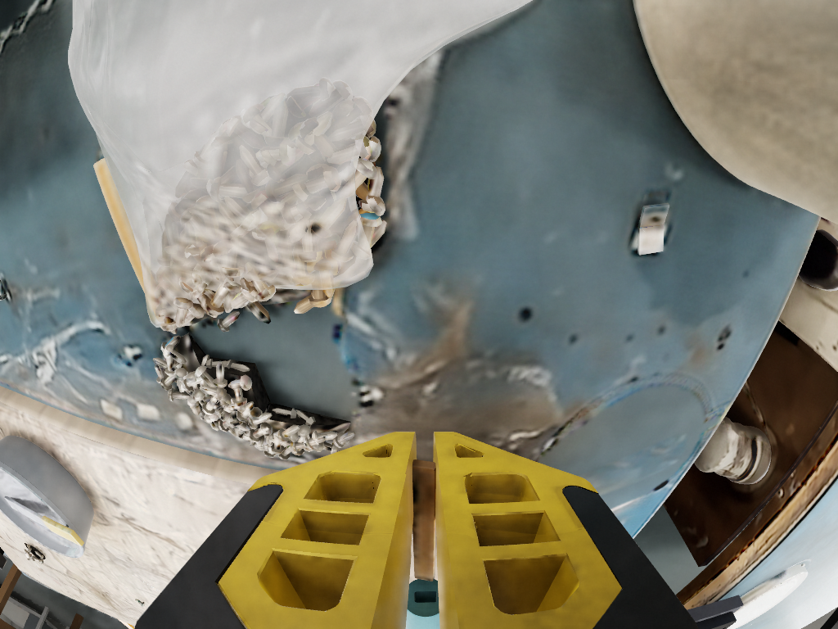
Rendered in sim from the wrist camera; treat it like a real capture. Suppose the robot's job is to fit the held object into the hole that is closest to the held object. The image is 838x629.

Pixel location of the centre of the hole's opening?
(425, 596)
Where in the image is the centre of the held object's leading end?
(424, 577)
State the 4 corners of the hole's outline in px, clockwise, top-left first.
(414, 591), (437, 591), (437, 602), (414, 602)
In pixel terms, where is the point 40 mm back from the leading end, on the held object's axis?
(423, 481)
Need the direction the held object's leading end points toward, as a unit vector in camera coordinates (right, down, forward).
[0.01, 0.92, 0.39]
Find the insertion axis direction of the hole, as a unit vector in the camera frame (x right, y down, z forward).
[0.01, 0.88, 0.47]
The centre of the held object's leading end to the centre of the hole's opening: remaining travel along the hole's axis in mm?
9.6 mm
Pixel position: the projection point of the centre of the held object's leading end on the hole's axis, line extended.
(425, 583)
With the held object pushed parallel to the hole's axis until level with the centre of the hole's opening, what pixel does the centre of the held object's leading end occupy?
(424, 590)
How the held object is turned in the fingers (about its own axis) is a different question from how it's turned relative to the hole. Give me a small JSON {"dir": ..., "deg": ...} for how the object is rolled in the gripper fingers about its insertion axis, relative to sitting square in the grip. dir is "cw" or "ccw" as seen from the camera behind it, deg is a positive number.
{"dir": "cw", "deg": 12}
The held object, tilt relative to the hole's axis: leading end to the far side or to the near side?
Near side
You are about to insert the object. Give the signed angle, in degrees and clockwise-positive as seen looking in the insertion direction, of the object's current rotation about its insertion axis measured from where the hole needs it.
+13°
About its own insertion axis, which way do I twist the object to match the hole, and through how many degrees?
Counterclockwise, through 13 degrees.
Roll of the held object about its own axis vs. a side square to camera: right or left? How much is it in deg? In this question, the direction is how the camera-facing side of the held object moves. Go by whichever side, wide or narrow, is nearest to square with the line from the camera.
Left, 13 degrees
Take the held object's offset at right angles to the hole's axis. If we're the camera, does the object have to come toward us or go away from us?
toward us
